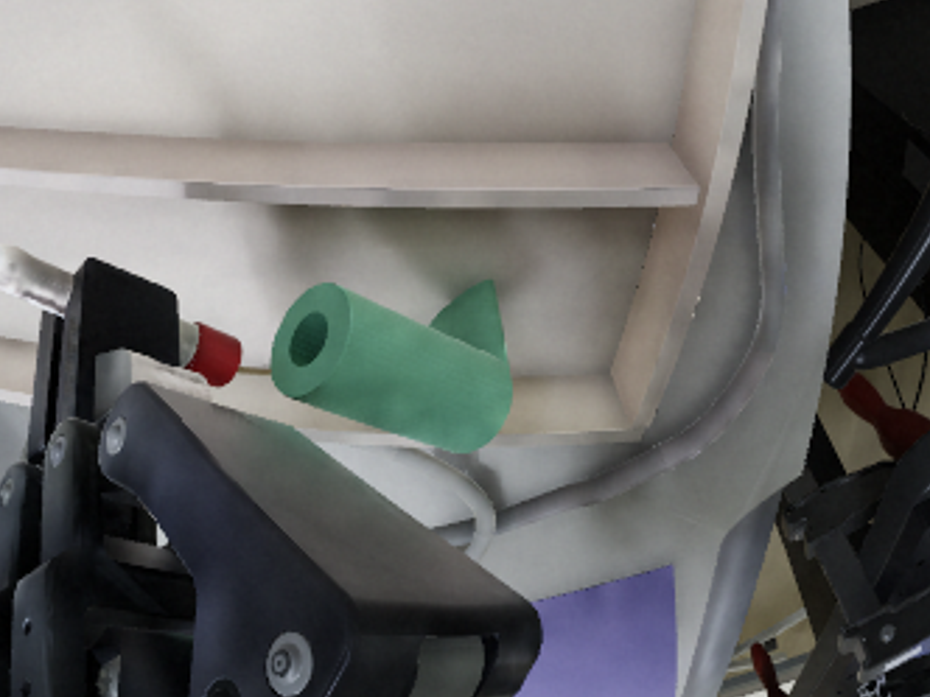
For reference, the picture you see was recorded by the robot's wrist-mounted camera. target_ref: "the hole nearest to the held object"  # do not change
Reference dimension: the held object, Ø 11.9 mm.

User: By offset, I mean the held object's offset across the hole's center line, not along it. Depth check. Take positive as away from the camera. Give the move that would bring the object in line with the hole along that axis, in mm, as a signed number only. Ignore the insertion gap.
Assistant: -2.9

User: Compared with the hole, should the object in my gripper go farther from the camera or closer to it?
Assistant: It should go closer to the camera.

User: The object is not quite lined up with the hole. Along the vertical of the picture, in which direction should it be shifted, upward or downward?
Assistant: Upward
